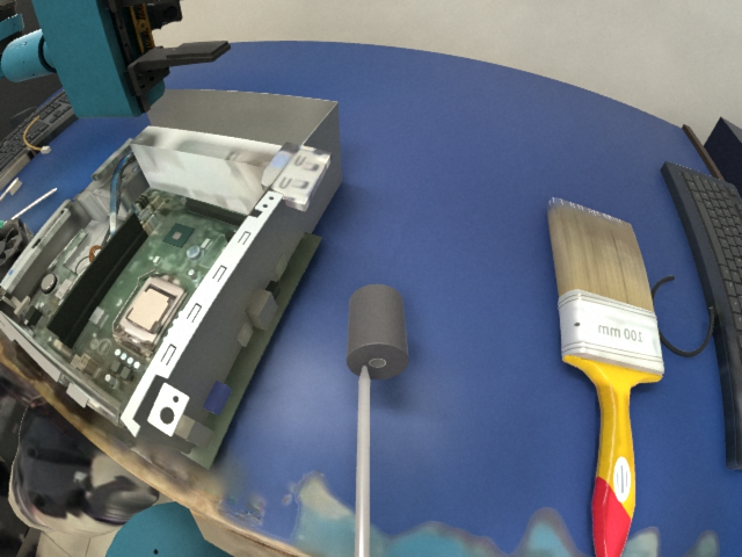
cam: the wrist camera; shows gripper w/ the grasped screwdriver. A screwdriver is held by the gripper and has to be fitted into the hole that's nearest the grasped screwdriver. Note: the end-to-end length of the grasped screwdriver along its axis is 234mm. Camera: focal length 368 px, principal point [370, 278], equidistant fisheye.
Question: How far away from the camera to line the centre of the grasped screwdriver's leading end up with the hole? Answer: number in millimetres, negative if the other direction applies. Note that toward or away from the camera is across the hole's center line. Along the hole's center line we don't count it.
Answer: 1

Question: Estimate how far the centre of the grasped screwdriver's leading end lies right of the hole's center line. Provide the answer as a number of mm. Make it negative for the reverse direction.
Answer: -7

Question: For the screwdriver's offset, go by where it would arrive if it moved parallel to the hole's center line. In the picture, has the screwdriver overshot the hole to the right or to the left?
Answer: It has overshot to the left.

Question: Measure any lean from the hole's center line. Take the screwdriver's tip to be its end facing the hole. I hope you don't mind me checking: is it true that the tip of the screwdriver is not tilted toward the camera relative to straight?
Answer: Yes

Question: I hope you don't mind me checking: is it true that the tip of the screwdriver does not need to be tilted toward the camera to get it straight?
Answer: No

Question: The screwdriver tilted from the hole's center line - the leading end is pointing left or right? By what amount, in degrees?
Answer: right, 1°

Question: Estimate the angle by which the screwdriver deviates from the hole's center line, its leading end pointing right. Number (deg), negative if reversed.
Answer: 1

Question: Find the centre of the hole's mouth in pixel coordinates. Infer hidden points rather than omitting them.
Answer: [377, 362]

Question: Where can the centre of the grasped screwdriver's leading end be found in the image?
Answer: [364, 366]

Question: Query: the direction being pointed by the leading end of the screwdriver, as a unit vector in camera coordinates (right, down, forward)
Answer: [0.01, -0.58, 0.81]

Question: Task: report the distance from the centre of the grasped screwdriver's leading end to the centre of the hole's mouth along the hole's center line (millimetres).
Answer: 3 mm

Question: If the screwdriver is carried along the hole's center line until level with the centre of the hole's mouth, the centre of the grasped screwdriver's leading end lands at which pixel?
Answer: [364, 362]

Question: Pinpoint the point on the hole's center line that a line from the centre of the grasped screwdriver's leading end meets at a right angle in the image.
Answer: [377, 367]

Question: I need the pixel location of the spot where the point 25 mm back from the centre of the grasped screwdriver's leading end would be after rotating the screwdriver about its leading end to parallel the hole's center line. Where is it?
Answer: [364, 404]
